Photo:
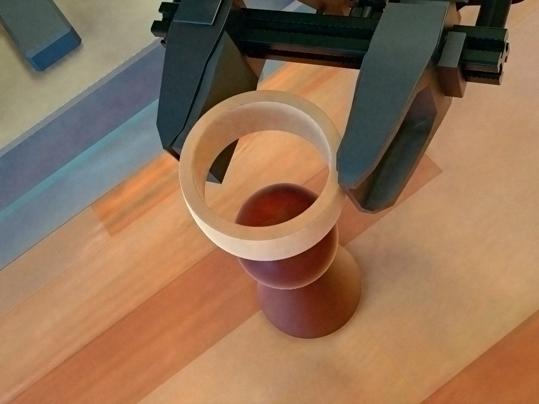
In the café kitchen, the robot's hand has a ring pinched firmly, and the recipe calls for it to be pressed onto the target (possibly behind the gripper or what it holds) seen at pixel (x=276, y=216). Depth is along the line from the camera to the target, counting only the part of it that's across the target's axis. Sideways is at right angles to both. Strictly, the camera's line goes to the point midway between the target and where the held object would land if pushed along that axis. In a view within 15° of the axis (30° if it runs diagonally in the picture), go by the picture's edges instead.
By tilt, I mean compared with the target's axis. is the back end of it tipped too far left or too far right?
right
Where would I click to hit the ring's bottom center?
[268, 187]
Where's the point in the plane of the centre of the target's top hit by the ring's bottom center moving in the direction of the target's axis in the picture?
[274, 201]
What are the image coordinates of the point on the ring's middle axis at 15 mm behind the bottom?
[261, 162]
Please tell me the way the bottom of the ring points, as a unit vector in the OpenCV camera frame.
[0.11, 0.39, 0.92]
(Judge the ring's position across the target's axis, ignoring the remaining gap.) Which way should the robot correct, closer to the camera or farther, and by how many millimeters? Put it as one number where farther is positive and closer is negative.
-4 mm
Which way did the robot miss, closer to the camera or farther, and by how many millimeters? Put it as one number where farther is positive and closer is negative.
+4 mm
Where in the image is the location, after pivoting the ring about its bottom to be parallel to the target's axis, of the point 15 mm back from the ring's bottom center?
[257, 163]
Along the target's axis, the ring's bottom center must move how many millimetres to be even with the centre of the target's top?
10 mm
